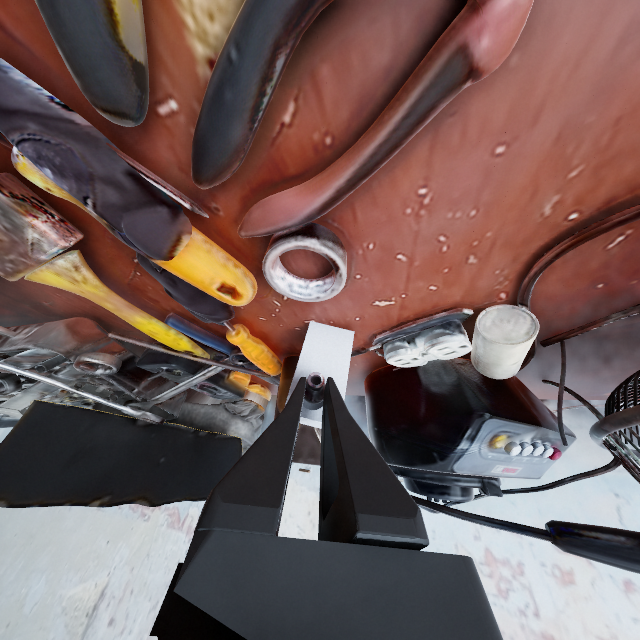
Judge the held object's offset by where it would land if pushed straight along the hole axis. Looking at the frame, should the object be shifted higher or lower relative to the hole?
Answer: Lower

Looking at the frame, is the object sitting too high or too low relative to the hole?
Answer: Too high
